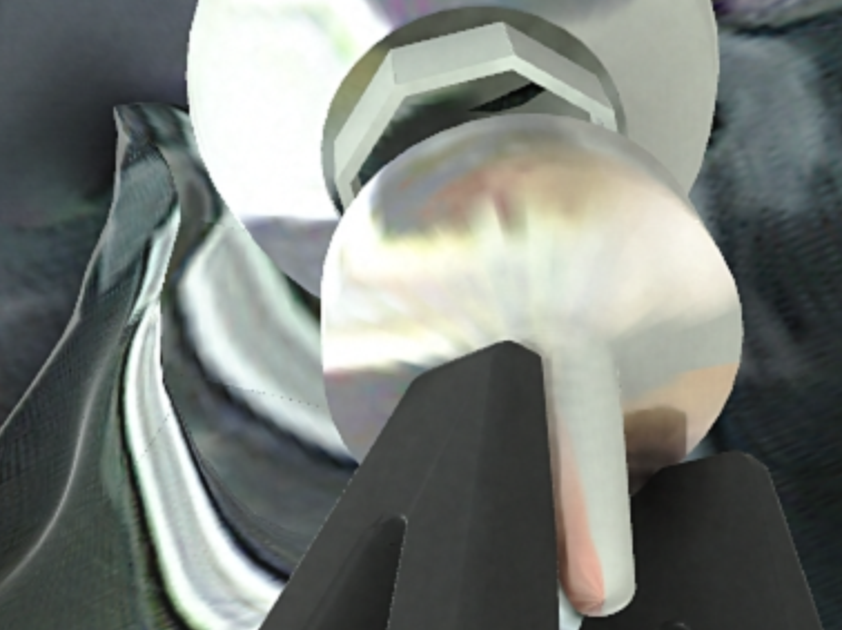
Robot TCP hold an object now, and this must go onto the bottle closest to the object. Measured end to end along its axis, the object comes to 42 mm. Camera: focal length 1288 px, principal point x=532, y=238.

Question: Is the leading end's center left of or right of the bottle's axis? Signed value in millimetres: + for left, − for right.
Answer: -0.5
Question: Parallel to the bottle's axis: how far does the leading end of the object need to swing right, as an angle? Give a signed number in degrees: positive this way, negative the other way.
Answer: 1
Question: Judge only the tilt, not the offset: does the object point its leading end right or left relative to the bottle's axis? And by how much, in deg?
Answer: left, 1 degree
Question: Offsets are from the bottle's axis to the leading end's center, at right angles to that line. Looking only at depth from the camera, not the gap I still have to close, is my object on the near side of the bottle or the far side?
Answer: It's on the far side.
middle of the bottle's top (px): x=488, y=198
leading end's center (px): x=516, y=288
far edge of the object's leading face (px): x=554, y=435
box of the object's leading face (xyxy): [322, 111, 704, 442]
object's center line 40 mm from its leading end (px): x=599, y=583
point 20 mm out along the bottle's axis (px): x=513, y=297
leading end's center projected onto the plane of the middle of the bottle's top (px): x=498, y=219
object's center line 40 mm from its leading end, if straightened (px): x=594, y=584
